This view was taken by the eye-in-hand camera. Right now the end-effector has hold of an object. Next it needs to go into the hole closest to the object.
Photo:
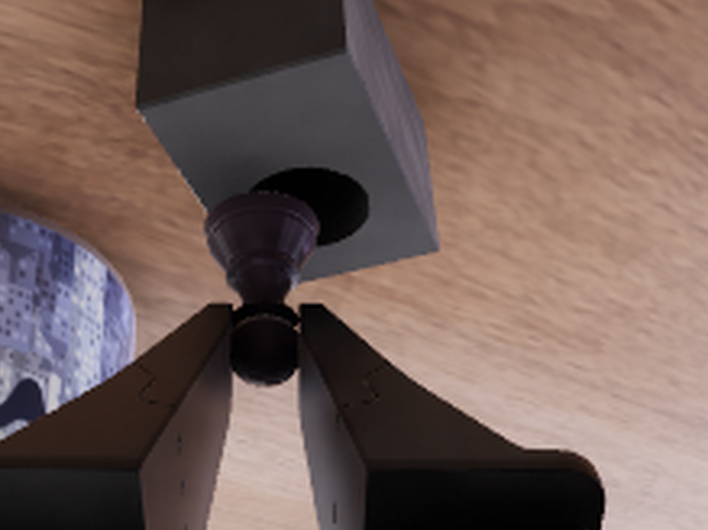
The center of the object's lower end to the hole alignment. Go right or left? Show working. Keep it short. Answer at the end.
Leading end at [261, 227], hole at [306, 209]
Gap along the axis ≈ 7.1 mm
Pushed straight in, it lands at [260, 195]
Its miss has a component of 45.4 px left
Scale that way ≈ 5.58 px/mm
Offset = 45.4 / 5.58 = 8.1 mm
=> right

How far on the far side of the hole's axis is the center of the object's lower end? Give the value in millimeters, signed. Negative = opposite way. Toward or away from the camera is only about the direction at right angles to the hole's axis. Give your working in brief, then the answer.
Leading end at [261, 227], hole at [306, 209]
Gap along the axis ≈ 7.1 mm
Pushed straight in, it lands at [260, 195]
Its miss has a component of 15.3 px closer to the camera
Scale that way ≈ 3.51 px/mm
Offset = 15.3 / 3.51 = 4.4 mm
=> -4.4

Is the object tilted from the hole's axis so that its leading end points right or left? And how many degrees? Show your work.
Leading end at [261, 227]
30 mm back along its center line: [265, 373]
If it were straight, that would be at [263, 374]
The difference has a component of 1.7 px right
At about 6.22 px/mm, that's 1.7 / 6.22 = 0.3 mm
Its tail end leans asin(0.3 / 30) = 1° that way, so its leading end points left
=> left, 1 degree

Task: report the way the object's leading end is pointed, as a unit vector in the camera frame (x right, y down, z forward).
[-0.02, -0.82, 0.57]

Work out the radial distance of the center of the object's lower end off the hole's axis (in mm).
9.2 mm
